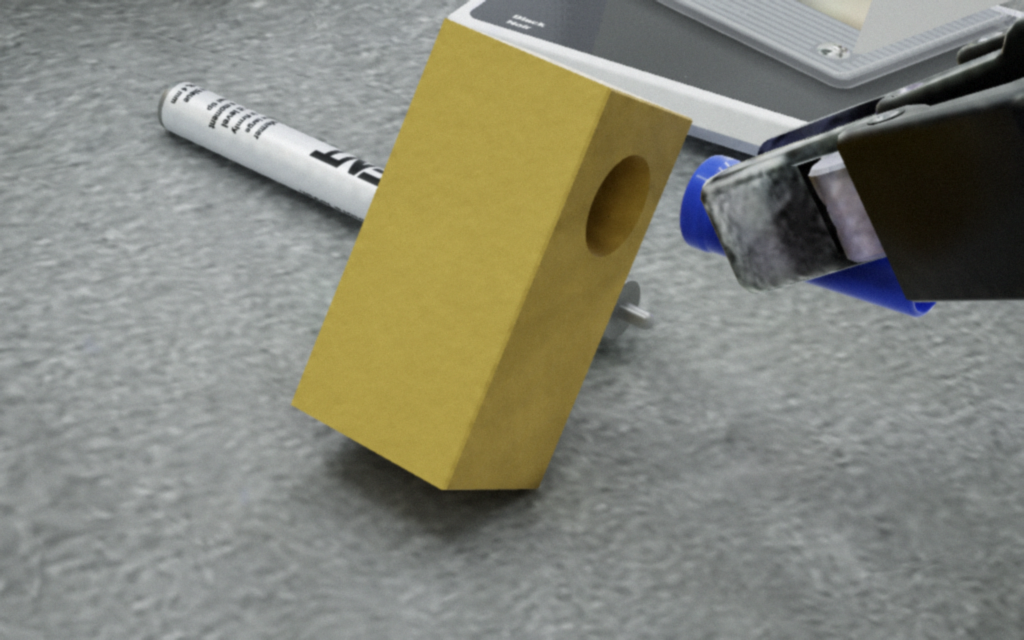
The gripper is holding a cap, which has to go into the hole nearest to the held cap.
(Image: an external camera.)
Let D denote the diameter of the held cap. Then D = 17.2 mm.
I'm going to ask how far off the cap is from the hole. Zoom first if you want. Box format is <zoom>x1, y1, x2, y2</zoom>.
<zoom>430, 0, 970, 540</zoom>
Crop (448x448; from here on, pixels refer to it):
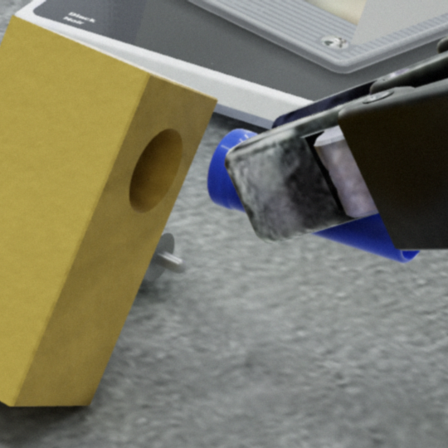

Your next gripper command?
Swing the cap's back end 5° toward the bottom of the picture and 3° away from the viewer, pivoting on its leading end. Move the cap 0.71 cm toward the bottom of the picture and 1.08 cm toward the viewer. Then slide it straight in.

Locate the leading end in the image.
(226, 166)

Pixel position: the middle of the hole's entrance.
(156, 171)

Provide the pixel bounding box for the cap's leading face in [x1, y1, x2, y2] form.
[204, 127, 248, 204]

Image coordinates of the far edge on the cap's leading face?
(243, 173)

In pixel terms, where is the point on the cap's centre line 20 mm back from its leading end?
(307, 192)

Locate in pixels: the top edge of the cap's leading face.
(240, 128)

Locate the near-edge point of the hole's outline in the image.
(136, 162)

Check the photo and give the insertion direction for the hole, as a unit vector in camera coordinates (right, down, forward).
[-0.79, -0.40, 0.47]

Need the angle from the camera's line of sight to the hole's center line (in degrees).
63

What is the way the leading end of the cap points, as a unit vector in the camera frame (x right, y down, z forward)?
[-0.80, -0.30, 0.52]

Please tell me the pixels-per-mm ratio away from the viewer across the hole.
2.1

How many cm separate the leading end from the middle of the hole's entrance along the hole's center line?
0.96 cm

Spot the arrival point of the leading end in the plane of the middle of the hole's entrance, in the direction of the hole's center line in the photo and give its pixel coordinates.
(190, 149)

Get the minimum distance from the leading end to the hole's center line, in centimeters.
1.30
